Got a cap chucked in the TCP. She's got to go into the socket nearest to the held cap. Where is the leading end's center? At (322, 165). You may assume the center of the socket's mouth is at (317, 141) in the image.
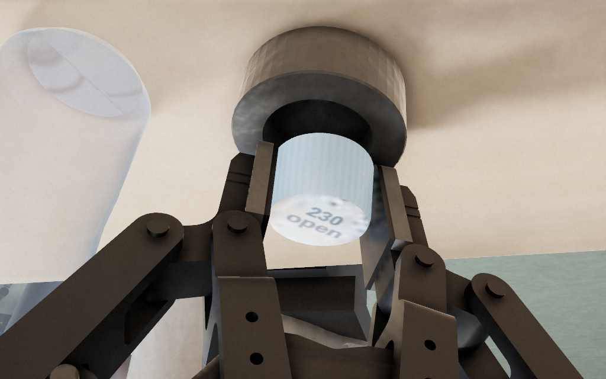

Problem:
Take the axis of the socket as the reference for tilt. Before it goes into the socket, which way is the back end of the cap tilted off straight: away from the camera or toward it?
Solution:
The back end is tilted 3° away from the camera.
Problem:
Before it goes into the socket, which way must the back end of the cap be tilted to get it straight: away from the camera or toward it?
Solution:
The back end must be tilted 3° toward the camera.
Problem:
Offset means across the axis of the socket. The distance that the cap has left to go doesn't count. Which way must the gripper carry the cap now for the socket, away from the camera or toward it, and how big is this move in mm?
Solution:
Toward the camera, 8.2 mm.
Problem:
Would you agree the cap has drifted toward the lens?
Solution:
No
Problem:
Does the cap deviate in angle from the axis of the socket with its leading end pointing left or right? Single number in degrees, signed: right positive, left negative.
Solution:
-1
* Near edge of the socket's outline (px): (321, 99)
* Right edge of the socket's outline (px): (373, 147)
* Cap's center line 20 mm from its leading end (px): (318, 215)
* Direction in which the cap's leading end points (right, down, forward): [0.09, -0.82, 0.56]
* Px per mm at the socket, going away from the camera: 2.1
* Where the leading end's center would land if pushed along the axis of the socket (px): (323, 158)
